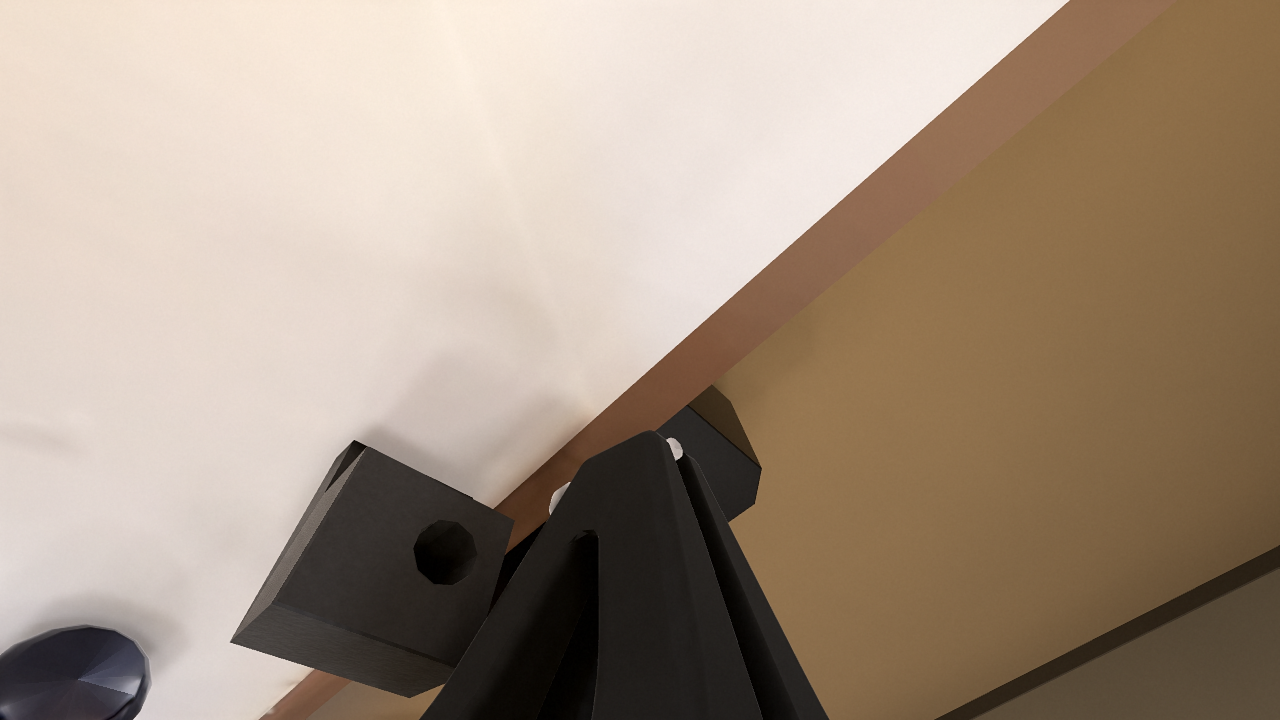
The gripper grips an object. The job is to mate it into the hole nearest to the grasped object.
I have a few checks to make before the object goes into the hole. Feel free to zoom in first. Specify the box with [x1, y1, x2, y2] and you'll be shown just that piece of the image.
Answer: [330, 420, 580, 670]
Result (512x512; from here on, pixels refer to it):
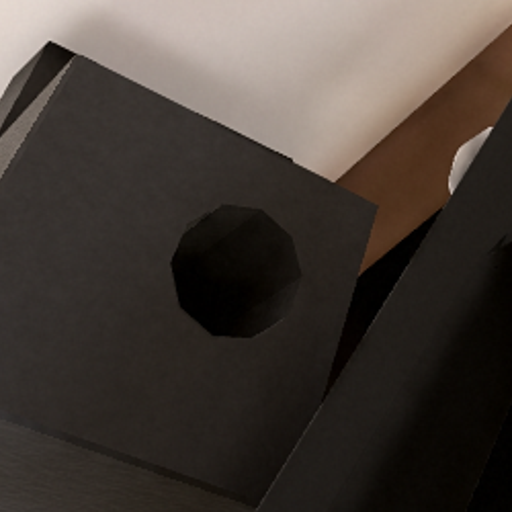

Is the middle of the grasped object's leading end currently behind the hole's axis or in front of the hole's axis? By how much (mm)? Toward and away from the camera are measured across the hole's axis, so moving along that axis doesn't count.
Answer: behind, 9 mm

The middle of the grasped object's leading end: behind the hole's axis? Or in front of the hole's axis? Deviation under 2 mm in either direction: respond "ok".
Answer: behind

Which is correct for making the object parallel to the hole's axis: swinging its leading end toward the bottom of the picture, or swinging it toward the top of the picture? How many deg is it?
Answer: down, 1 degree

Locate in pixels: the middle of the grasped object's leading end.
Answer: (468, 189)

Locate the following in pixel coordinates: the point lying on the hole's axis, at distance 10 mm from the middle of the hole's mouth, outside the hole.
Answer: (300, 226)

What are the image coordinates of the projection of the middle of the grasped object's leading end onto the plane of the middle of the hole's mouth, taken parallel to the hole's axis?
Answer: (348, 264)

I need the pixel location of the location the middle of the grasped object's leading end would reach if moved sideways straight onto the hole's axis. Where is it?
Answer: (356, 188)
